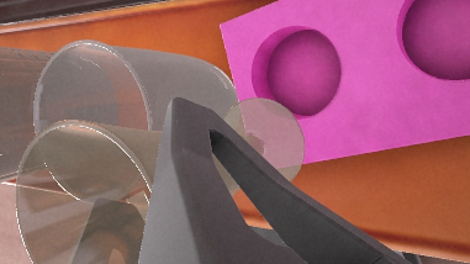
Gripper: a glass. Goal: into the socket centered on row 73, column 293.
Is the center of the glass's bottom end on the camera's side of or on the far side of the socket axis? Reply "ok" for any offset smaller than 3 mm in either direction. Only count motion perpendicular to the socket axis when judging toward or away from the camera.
far side
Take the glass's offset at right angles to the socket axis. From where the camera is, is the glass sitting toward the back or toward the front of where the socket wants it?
back
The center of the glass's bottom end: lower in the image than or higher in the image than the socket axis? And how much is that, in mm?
28.5 mm lower
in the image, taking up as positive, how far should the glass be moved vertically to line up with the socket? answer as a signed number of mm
+28.5 mm
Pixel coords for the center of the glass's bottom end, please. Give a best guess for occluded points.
[259, 144]
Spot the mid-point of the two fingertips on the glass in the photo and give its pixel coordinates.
[149, 158]
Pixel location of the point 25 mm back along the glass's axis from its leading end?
[233, 154]
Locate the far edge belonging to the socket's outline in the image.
[251, 83]
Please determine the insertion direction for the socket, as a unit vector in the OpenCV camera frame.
[0.52, -0.12, 0.85]
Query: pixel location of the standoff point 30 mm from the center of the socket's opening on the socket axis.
[268, 73]
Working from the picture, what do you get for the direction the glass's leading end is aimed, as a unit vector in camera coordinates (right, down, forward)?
[0.52, -0.12, 0.85]
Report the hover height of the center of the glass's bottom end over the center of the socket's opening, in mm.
18.9
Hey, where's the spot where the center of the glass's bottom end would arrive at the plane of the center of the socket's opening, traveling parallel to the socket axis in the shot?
[275, 138]
